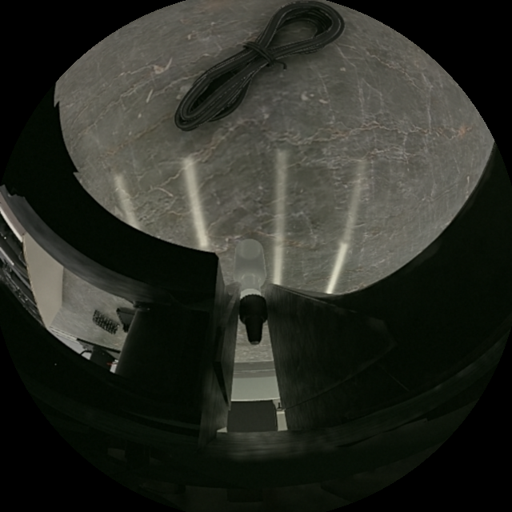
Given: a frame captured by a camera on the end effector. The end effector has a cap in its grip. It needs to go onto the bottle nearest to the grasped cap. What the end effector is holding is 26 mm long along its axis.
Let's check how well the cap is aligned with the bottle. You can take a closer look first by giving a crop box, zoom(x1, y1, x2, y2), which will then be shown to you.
zoom(190, 260, 290, 360)
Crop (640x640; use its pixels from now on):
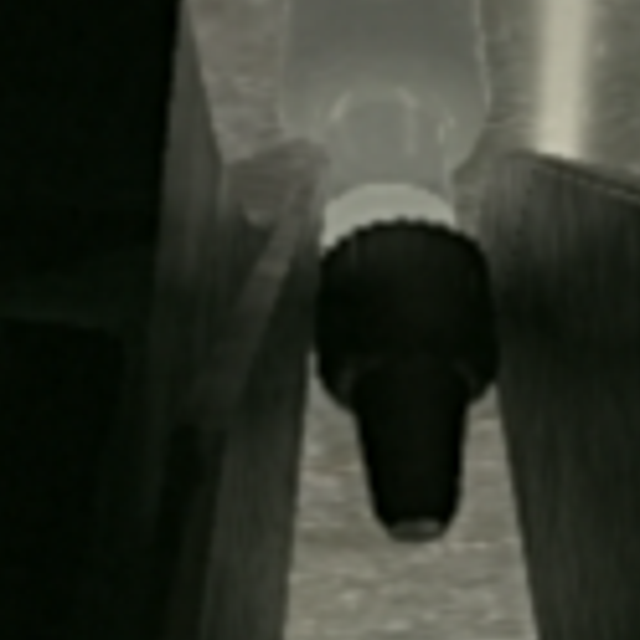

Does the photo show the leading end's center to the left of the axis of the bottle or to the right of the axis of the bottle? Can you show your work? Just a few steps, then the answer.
Leading end at (402, 270), bottle at (386, 228)
Gap along the axis ≈ 1.3 mm
Pushed straight on, it lands at (402, 258)
Its miss has a component of 14.4 px to the right
Scale that way ≈ 11.51 px/mm
Offset = 14.4 / 11.51 = 1.3 mm
=> Right

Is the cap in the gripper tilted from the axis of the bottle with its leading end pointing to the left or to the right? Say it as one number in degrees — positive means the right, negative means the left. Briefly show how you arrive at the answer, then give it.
Leading end at (402, 270)
20 mm back along its center line: (413, 470)
If it were straight, that would be at (411, 470)
The difference has a component of 2.7 px to the right
At about 13.0 px/mm, that's 2.7 / 13.0 = 0.2 mm
Its back end leans asin(0.2 / 20) = 1° that way, so its leading end points to the left
=> -1

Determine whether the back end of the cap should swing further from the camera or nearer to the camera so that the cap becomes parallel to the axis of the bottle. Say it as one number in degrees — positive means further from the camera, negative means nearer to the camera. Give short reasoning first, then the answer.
If it were straight, the cap would be seen about 52° from end-on
It's seen about 53° from end-on
Its back end leans 53 - 52 = 1° further from the camera, so its leading end points nearer to the camera
=> -1

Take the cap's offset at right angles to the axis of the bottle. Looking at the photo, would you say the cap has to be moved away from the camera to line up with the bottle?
No

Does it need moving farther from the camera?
No.

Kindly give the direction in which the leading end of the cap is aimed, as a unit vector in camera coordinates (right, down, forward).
[-0.05, -0.62, 0.78]
